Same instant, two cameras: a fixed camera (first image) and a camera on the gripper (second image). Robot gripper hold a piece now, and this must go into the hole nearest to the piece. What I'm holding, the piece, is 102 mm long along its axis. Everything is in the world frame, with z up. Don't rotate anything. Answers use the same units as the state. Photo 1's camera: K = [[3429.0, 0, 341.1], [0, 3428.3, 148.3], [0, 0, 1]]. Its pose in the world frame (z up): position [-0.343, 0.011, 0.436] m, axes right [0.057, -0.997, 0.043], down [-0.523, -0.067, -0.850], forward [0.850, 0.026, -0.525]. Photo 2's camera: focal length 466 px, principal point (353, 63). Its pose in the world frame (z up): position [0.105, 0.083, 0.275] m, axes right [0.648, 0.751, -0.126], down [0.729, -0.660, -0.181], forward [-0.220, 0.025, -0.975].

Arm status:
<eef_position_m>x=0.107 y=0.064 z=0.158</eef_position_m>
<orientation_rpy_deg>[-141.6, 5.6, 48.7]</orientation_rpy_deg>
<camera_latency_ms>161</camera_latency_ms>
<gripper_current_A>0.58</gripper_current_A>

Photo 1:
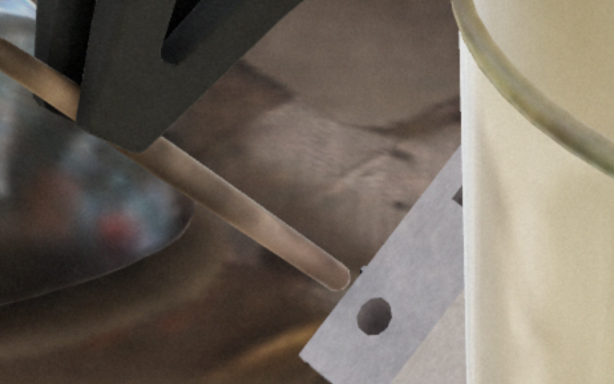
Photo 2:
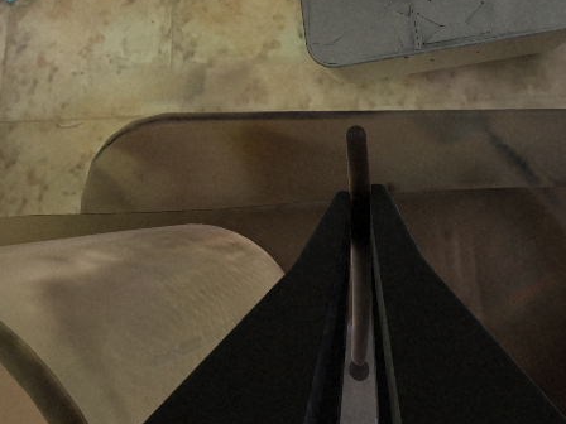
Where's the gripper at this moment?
x=0.107 y=0.064 z=0.158
